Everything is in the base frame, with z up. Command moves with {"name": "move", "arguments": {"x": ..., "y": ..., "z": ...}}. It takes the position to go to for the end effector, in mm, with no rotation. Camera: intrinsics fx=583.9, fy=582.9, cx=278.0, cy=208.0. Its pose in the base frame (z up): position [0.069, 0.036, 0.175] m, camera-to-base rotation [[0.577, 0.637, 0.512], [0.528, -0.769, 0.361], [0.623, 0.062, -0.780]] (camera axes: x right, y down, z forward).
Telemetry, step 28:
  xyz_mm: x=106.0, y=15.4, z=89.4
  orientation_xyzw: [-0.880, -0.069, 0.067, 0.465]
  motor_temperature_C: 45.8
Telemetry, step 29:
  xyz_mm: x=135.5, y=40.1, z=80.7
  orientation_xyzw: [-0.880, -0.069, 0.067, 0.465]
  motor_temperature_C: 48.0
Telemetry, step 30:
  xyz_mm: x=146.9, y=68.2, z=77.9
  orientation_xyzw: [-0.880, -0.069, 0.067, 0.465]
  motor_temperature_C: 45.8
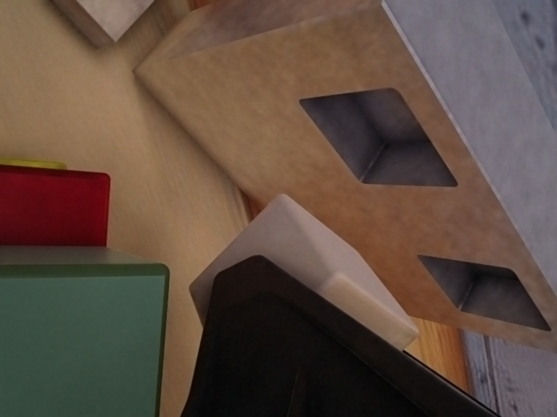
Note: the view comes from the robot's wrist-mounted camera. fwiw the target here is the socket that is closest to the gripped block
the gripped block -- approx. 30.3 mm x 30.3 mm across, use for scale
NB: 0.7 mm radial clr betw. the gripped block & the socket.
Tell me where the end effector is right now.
x=146.9, y=68.2, z=77.9
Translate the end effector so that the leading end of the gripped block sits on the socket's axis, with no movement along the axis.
{"name": "move", "arguments": {"x": 143.8, "y": 68.2, "z": 67.4}}
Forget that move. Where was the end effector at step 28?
x=106.0, y=15.4, z=89.4
